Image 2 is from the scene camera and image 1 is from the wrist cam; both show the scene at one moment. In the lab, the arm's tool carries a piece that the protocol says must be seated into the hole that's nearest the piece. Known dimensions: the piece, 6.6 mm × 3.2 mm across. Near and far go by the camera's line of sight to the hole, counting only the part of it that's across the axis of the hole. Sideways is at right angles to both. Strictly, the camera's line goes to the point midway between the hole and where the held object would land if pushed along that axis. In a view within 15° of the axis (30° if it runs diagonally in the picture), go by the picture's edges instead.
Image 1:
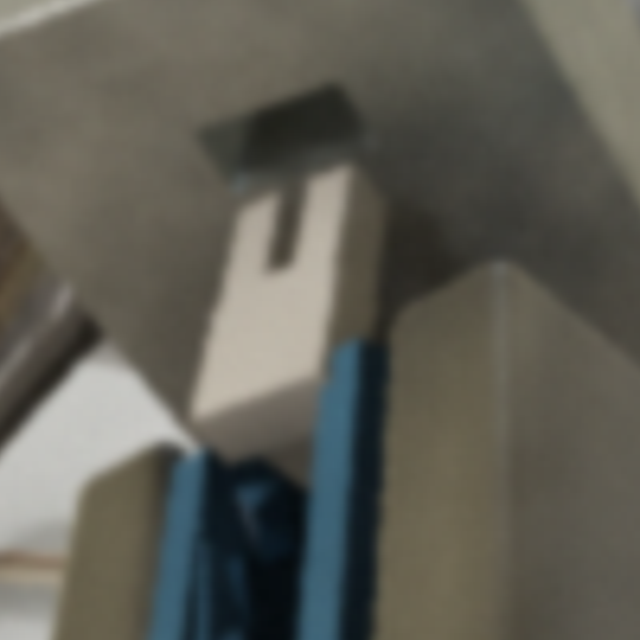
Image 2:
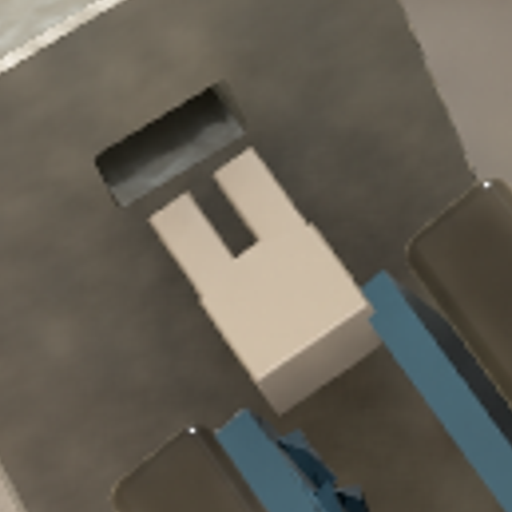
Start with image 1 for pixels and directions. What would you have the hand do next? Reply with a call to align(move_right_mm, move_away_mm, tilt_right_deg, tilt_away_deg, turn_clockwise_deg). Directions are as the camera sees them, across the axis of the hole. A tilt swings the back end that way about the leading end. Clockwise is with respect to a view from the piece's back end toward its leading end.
align(-1.7, -1.9, 1, 0, 6)
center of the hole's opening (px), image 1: (286, 139)
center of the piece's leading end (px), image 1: (313, 207)
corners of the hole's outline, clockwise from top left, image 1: (191, 132), (338, 81), (381, 147), (236, 195)
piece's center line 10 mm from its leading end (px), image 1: (284, 366)
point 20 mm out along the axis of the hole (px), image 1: (225, 475)
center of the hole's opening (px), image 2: (171, 144)
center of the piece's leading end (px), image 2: (210, 199)
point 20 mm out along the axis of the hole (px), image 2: (352, 395)
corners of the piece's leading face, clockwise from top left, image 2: (145, 216), (250, 143), (275, 181), (170, 254)
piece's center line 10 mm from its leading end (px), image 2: (297, 321)
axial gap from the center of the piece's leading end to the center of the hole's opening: 2.1 mm
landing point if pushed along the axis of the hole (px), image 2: (192, 173)
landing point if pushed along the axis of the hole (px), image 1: (318, 176)
